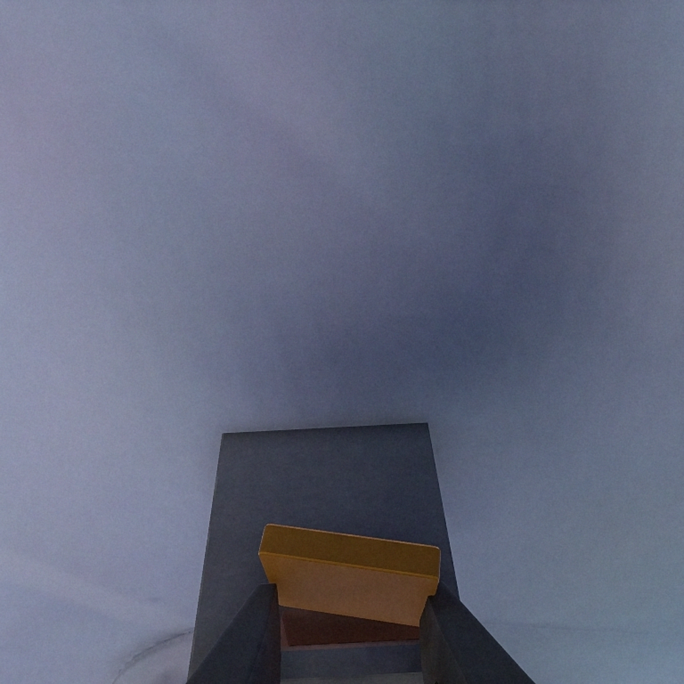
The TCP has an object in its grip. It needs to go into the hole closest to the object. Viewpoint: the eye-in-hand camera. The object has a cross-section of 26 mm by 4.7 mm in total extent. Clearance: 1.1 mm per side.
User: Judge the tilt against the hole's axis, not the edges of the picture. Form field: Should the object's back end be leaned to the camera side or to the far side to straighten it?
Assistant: The back end should be leaned 11° to the far side.
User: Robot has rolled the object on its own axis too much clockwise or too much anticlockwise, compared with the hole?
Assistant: clockwise
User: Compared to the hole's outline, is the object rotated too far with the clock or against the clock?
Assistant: with
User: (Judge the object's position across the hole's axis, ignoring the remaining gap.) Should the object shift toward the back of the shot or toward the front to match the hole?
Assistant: Toward the back
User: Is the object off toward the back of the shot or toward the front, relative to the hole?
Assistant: Toward the front
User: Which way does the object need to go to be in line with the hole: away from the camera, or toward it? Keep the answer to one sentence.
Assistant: It needs to go away from the camera.
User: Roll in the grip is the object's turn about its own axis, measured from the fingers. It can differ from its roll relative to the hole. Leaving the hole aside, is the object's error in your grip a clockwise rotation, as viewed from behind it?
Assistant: Yes
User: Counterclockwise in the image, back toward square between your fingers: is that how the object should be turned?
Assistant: Yes
